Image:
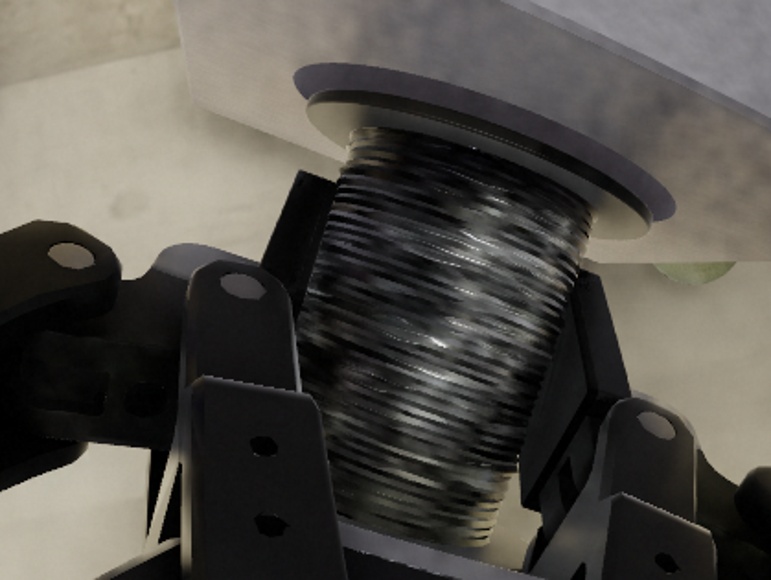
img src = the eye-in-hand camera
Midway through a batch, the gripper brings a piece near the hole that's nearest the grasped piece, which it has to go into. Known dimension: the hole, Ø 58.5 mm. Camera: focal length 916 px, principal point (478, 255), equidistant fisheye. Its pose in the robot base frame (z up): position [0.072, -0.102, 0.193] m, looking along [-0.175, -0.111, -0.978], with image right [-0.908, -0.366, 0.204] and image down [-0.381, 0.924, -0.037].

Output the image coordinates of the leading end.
(479, 164)
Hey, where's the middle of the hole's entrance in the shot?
(482, 150)
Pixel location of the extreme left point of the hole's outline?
(294, 85)
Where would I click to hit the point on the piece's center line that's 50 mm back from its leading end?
(369, 478)
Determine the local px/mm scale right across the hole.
6.9
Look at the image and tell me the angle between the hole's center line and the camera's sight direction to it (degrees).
77.7°
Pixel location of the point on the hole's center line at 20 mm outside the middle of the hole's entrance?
(436, 280)
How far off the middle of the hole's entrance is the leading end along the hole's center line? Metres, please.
0.0009 m
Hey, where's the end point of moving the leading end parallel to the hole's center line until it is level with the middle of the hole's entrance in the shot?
(481, 159)
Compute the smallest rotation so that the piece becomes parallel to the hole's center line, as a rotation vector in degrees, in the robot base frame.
[0, 0, 0]
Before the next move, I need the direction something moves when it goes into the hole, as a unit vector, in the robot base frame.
[0.04, -1.00, 0.00]
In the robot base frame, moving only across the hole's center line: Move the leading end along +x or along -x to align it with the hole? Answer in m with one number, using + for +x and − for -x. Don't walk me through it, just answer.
0.0012
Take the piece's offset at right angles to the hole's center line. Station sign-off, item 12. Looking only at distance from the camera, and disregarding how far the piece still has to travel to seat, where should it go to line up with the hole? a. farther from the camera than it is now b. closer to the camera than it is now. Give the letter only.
b
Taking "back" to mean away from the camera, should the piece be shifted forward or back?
forward
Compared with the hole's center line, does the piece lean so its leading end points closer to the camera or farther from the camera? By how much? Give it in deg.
farther, 0.4°
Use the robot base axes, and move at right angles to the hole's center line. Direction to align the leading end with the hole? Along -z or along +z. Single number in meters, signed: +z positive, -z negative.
0.0062
